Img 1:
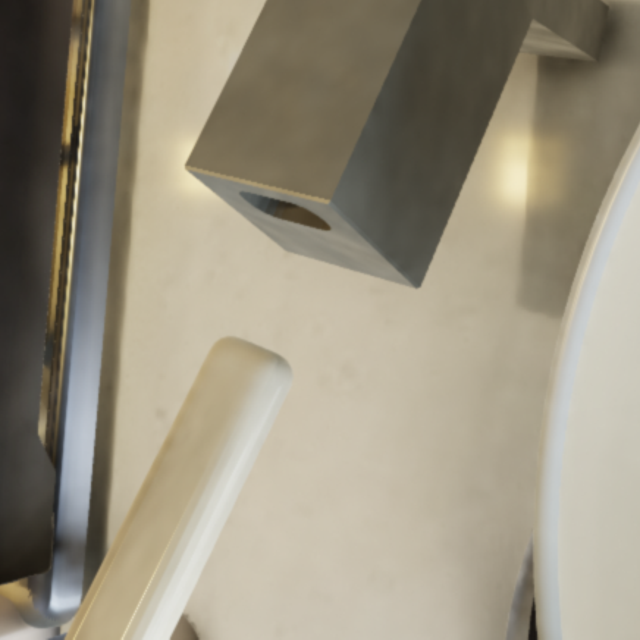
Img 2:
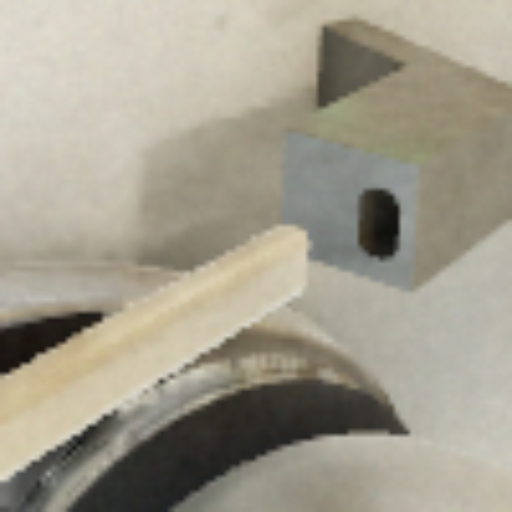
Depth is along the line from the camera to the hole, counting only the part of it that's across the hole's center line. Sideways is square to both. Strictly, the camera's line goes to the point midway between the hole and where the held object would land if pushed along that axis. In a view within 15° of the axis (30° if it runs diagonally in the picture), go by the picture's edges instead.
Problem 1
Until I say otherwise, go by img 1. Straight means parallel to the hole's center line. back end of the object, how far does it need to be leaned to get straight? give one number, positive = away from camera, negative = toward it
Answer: -2°
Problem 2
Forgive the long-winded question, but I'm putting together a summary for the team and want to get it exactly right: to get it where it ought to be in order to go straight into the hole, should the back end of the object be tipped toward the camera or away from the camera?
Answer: Toward
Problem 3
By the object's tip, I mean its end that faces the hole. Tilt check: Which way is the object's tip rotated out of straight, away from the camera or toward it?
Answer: The tip is rotated 2° toward the camera.
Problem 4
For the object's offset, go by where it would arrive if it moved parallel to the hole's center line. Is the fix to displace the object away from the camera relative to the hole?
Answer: No
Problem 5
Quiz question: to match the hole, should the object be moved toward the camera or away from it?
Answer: Toward it
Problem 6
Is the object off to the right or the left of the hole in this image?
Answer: The right
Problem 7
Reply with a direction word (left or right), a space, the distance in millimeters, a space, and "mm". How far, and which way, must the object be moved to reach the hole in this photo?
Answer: left 5 mm
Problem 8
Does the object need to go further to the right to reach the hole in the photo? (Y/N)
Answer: N
